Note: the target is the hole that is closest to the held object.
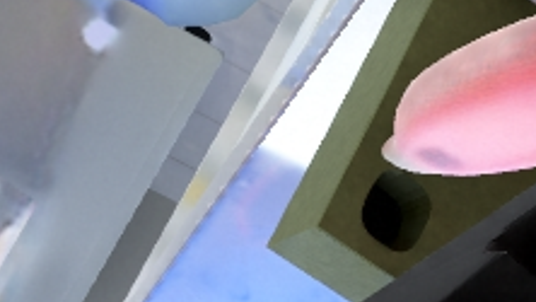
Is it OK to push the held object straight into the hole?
Not yet. Swing the held object's tail end 2° toward the top of the picture and 7° further from the camera, pivoting on its leading end. Move the held object 10.3 mm toward the bottom of the picture and 2.5 mm further from the camera. Then guide it straight in.

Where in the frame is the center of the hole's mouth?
(396, 210)

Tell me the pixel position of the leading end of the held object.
(393, 151)

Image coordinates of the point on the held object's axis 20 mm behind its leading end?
(446, 132)

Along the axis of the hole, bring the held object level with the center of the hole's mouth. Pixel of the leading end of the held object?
(365, 163)
